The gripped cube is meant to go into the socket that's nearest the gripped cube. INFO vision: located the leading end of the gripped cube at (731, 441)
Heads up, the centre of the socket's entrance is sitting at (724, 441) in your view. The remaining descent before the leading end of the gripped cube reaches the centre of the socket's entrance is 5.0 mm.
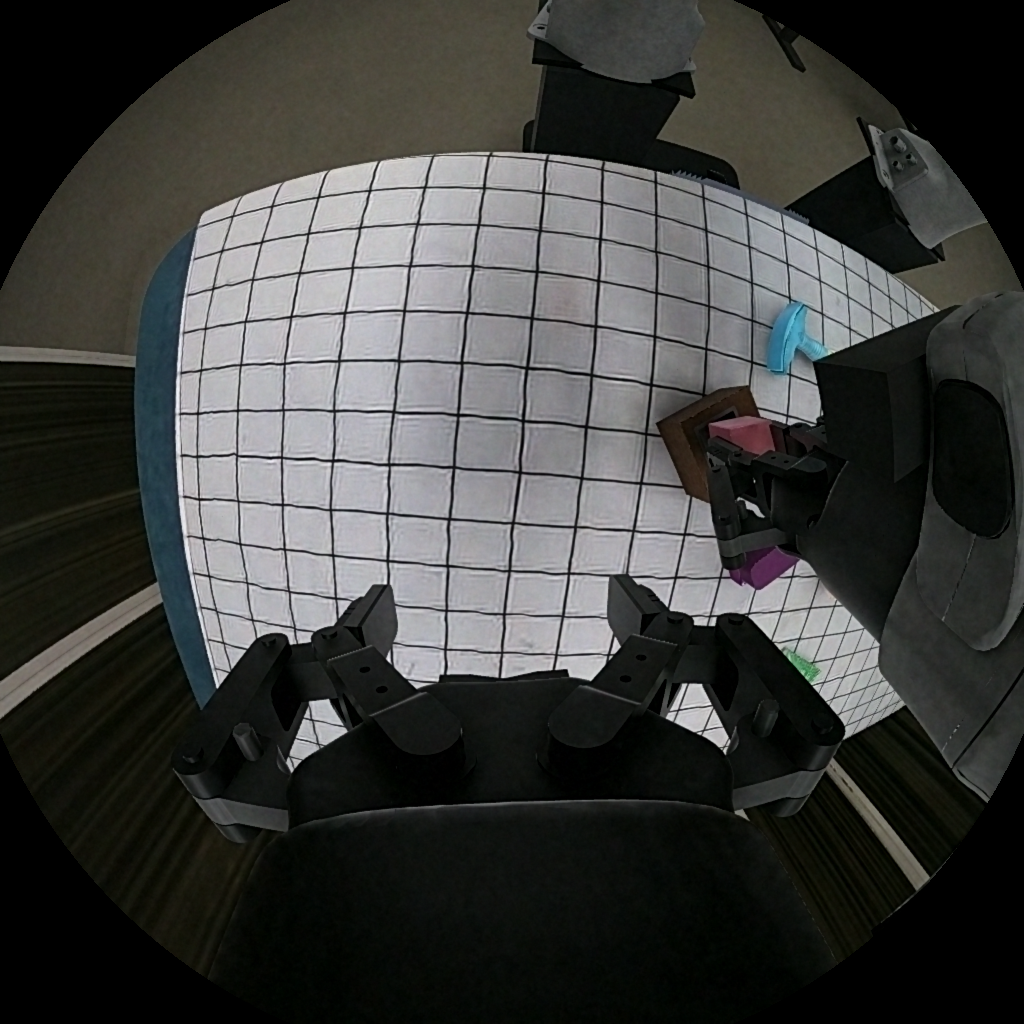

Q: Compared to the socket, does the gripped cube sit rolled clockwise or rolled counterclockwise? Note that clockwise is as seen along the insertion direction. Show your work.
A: Across its leading end, its midline runs from (727, 419) to (733, 464)
Matched to the socket, that would run from (723, 421) to (738, 462)
So it's rolled about 14° clockwise
Final answer: Clockwise

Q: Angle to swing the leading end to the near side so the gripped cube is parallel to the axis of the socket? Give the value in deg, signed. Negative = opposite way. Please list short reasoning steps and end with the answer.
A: Leading end at (731, 441)
30 mm back along its center line: (752, 448)
If it were straight, that would be at (756, 444)
The difference has a component of 3.5 px to the near side
At about 1.18 px/mm, that's 3.5 / 1.18 = 3.0 mm
Its rear end leans asin(3.0 / 30) = 6° that way, so its leading end points to the far side
Final answer: 6

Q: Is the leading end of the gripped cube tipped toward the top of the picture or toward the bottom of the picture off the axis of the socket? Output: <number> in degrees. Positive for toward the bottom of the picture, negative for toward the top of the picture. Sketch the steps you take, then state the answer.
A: Leading end at (731, 441)
30 mm back along its center line: (752, 448)
If it were straight, that would be at (756, 444)
The difference has a component of 4.4 px toward the bottom of the picture
At about 1.59 px/mm, that's 4.4 / 1.59 = 2.8 mm
Its rear end leans asin(2.8 / 30) = 5° that way, so its leading end points toward the top of the picture
Final answer: -5

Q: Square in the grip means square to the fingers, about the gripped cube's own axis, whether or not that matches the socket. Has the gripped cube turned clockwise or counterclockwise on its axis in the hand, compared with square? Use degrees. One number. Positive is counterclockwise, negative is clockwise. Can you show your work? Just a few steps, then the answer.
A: Across its leading end, its midline runs from (727, 419) to (733, 464)
Square in the fingers, that would run from (724, 420) to (737, 462)
So it's rolled about 10° clockwise
Final answer: -10

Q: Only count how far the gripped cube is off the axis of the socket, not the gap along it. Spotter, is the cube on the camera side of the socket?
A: No

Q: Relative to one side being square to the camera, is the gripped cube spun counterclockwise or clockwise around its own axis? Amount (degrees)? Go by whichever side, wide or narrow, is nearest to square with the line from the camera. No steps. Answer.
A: 26 degrees counterclockwise
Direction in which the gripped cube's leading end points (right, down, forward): [0.06, -0.31, 0.95]
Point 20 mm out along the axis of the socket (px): (740, 442)
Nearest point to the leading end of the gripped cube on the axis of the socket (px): (728, 441)
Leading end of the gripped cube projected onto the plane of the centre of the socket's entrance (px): (727, 441)
